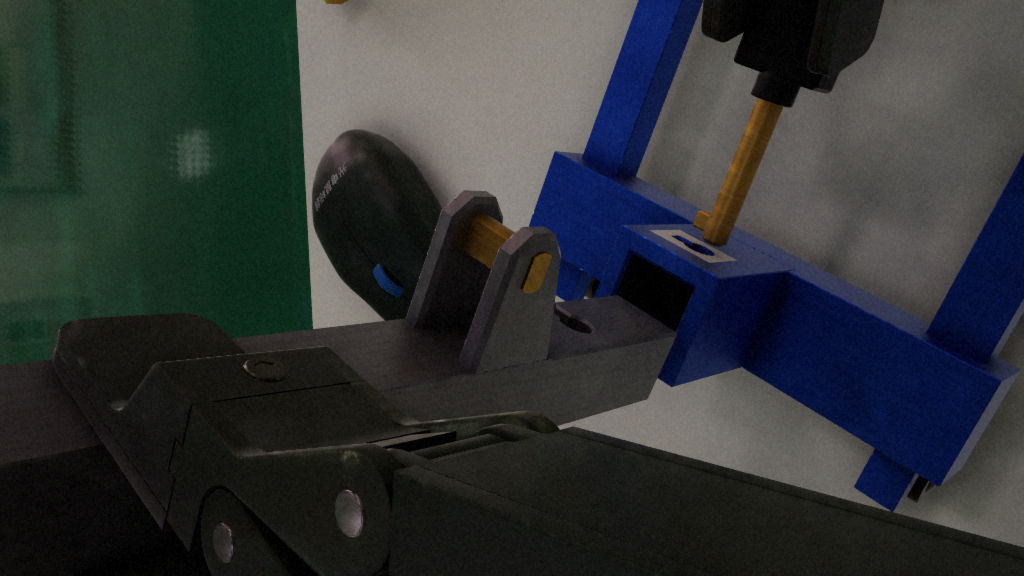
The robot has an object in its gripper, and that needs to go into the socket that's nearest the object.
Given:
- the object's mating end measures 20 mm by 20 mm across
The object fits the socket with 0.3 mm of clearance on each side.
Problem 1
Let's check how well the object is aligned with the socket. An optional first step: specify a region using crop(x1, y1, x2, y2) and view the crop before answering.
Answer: crop(460, 156, 880, 576)
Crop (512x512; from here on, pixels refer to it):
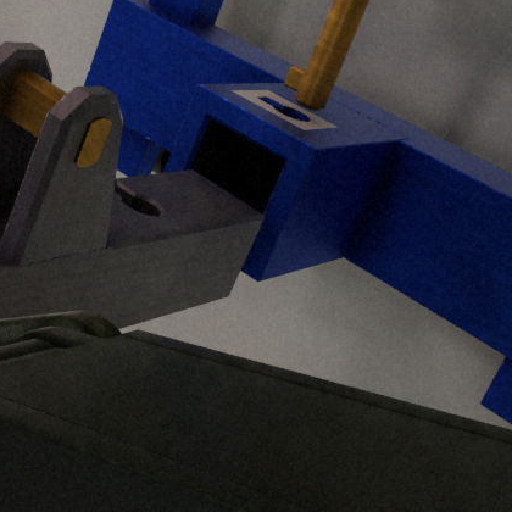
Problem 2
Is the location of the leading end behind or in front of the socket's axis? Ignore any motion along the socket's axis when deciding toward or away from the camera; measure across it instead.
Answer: In front
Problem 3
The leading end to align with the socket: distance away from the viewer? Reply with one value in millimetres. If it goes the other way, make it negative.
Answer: 1
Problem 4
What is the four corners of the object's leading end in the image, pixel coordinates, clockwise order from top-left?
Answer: [191, 167], [267, 215], [229, 299], [157, 248]
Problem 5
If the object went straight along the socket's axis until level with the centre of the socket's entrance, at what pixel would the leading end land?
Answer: [238, 226]
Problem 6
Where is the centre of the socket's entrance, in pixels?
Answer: [227, 181]
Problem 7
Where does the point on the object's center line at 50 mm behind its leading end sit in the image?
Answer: [53, 264]
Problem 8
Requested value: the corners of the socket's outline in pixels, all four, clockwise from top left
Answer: [207, 115], [285, 160], [247, 248], [173, 200]
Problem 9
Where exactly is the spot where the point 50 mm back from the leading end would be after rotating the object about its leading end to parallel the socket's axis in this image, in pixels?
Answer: [49, 265]
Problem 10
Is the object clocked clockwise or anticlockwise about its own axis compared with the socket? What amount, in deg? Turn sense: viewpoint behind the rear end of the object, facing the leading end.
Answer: Clockwise, 1°
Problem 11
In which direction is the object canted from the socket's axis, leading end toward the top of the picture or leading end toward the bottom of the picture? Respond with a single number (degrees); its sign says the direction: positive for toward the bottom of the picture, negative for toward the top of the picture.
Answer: 0
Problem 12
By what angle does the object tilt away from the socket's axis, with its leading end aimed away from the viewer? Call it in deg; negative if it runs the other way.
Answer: 1
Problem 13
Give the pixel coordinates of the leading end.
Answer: [210, 232]
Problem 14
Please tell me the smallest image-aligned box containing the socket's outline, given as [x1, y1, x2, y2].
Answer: [173, 115, 285, 248]
